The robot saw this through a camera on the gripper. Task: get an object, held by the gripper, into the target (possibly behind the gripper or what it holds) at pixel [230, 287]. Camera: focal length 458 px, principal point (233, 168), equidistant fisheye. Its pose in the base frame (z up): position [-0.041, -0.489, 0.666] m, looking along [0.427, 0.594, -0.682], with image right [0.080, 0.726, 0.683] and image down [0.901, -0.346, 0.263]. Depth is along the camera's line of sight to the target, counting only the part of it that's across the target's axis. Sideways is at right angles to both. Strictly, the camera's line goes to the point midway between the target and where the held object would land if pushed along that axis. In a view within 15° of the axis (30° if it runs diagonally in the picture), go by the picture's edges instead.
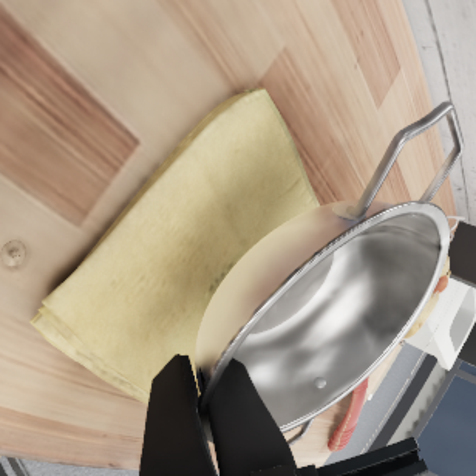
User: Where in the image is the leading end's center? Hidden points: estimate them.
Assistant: (281, 283)
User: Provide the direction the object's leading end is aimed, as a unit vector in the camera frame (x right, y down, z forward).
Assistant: [-0.53, -0.47, 0.71]
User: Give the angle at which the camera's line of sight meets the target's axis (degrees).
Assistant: 53
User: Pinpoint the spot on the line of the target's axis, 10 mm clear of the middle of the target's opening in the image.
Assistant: (249, 299)
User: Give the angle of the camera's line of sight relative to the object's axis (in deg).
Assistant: 59
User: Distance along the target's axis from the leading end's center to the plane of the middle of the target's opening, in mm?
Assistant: 17.4 mm
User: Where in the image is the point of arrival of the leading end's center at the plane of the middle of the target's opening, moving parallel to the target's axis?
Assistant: (245, 263)
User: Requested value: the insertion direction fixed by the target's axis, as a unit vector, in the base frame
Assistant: [0.00, 0.00, -1.00]
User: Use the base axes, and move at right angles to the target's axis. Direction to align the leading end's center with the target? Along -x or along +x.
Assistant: +x
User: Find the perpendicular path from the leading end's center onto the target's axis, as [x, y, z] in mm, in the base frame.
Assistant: [6.2, -8.1, 0.0]
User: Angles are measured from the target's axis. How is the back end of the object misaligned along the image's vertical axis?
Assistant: Tilted down
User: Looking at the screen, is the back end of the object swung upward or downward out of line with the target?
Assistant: downward
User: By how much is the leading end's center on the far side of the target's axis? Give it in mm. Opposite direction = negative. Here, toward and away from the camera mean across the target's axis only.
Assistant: 0.3
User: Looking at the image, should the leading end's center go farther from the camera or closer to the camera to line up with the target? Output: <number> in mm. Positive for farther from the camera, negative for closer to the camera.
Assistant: -0.3
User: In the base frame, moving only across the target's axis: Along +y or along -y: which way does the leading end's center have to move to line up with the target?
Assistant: -y
